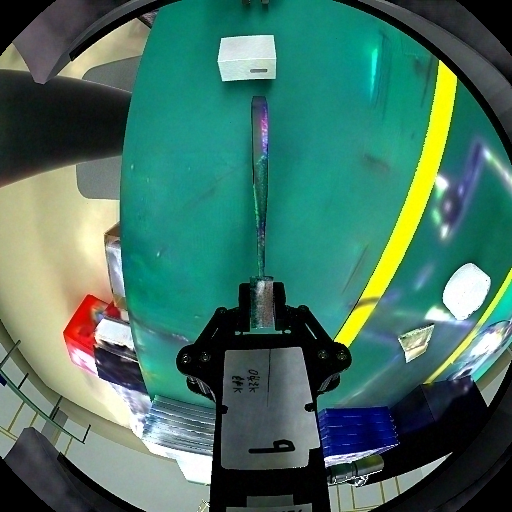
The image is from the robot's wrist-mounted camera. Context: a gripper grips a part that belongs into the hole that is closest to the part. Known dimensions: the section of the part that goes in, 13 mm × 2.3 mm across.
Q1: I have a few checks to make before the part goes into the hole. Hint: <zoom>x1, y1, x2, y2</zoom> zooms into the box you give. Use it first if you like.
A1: <zoom>200, 40, 310, 150</zoom>
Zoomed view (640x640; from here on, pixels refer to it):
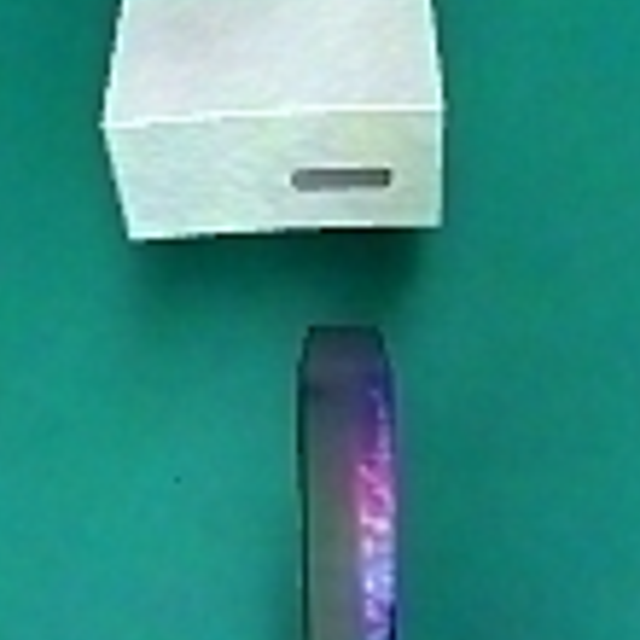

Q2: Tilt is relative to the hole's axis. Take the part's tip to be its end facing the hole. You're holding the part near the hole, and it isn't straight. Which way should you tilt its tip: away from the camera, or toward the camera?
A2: away

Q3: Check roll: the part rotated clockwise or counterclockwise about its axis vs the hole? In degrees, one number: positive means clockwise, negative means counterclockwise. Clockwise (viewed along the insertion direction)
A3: +8.6
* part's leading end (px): (344, 328)
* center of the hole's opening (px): (341, 178)
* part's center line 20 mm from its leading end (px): (346, 446)
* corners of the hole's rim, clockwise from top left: (290, 170), (392, 167), (392, 188), (291, 191)
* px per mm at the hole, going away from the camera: 4.6
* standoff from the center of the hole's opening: 35.2 mm
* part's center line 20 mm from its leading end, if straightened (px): (346, 432)
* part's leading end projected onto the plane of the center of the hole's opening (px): (340, 179)
